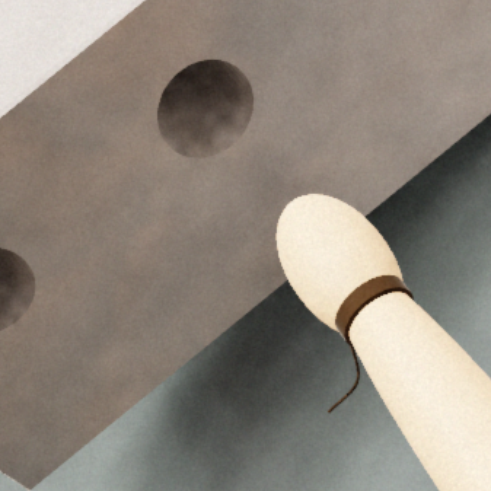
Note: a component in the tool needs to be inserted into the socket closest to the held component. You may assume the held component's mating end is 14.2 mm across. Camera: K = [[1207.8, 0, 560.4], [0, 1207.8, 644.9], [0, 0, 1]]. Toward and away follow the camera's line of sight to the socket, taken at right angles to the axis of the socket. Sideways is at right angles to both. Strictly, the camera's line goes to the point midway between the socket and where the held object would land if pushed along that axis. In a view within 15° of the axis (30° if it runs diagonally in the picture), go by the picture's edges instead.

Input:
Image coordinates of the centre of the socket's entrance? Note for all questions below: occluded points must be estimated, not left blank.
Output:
(206, 110)
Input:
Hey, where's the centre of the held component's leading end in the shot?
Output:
(295, 207)
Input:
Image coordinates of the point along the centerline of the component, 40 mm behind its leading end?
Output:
(454, 416)
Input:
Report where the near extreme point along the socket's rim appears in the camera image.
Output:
(175, 75)
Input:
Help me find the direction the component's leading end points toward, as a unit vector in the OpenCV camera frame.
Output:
[-0.58, -0.78, 0.22]
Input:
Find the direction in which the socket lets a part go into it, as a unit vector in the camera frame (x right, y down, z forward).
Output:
[-0.59, -0.71, 0.38]
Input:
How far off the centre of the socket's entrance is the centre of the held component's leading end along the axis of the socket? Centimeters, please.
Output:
2.32 cm
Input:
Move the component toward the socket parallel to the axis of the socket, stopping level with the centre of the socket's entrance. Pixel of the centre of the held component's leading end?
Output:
(215, 117)
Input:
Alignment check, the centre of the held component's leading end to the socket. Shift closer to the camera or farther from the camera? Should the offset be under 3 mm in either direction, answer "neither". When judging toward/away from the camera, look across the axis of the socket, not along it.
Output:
neither
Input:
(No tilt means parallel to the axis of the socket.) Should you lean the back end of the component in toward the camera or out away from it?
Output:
toward
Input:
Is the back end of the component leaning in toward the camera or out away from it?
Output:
away
